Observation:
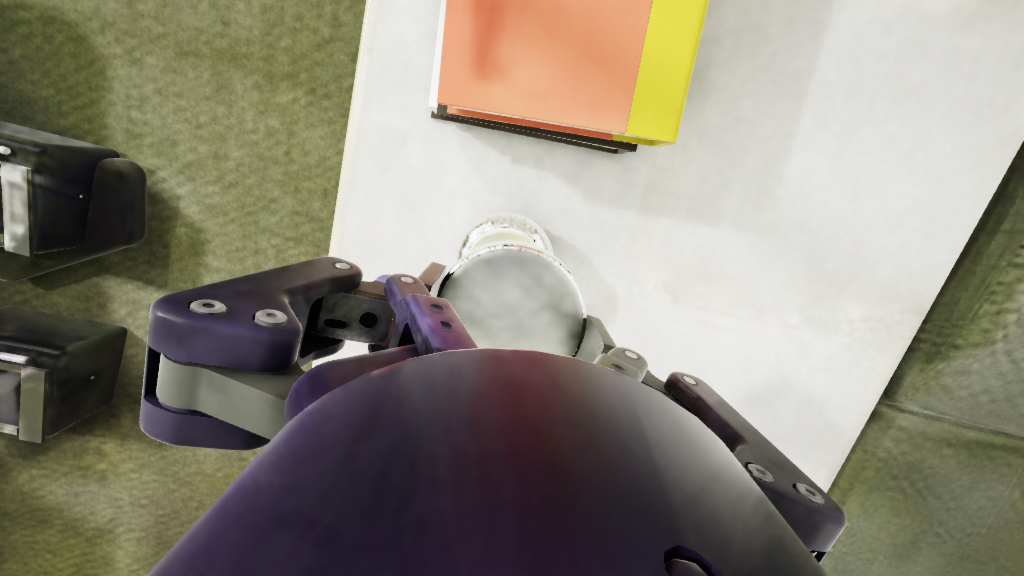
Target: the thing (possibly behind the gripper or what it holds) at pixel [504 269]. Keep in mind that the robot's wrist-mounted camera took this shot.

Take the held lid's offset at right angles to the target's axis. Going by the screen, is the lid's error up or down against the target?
The error is up on the screen.

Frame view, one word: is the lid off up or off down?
up

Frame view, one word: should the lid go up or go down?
down

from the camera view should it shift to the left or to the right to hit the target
to the left
